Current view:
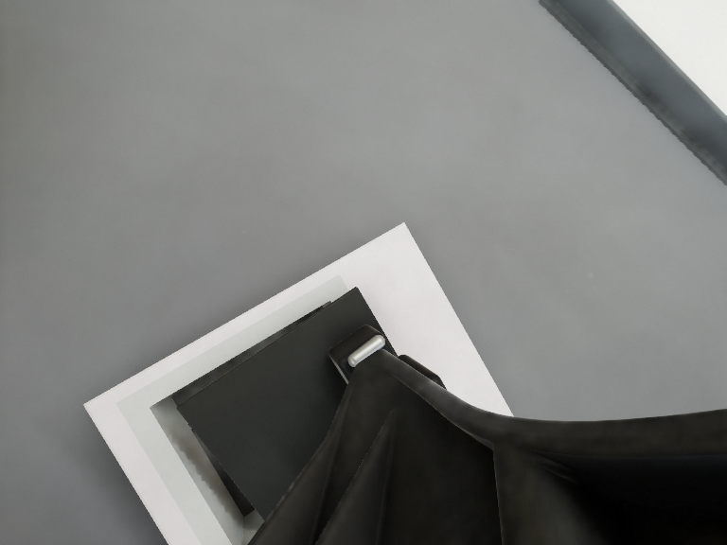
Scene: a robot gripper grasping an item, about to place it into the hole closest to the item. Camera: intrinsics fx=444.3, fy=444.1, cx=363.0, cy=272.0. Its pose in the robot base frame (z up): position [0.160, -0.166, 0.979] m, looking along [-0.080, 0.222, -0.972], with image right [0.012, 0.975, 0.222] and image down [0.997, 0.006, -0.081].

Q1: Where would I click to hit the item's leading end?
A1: (315, 409)
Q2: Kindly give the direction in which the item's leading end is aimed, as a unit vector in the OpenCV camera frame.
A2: [-0.33, -0.10, 0.94]
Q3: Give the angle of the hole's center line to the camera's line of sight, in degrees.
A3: 14 deg
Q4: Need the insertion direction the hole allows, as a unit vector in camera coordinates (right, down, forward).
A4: [-0.22, 0.08, 0.97]
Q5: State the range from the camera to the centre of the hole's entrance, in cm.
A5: 17.5 cm
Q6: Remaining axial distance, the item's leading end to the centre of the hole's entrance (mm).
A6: Hard to tell from nearly end-on: about 0 to 18 mm. A look from the side would help.
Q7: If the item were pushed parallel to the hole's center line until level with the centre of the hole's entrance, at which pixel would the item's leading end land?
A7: (313, 405)
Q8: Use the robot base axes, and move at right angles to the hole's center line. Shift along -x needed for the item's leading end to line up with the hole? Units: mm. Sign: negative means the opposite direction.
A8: -6
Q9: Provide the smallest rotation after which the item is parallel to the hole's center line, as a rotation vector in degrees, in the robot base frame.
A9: [6, -11, 0]
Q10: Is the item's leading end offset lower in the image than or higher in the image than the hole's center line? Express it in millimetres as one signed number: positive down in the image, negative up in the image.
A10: -6
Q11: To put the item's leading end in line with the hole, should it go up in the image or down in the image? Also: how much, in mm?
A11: down, 6 mm
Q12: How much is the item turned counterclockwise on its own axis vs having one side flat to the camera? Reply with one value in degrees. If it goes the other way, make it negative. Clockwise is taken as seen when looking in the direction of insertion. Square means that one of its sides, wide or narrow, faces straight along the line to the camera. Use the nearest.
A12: 4
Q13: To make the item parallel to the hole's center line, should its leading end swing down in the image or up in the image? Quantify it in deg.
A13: down, 10 deg
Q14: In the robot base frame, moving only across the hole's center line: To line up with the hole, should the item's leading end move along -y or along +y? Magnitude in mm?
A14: -y, 10 mm
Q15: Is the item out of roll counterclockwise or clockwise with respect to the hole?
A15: counterclockwise
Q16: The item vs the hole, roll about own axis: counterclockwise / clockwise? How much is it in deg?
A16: counterclockwise, 3 deg
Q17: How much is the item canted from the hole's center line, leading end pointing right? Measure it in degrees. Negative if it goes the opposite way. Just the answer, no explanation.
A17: -7
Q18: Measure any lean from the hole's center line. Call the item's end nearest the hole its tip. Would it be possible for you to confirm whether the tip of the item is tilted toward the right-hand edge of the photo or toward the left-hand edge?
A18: It is tilted toward the left-hand edge.
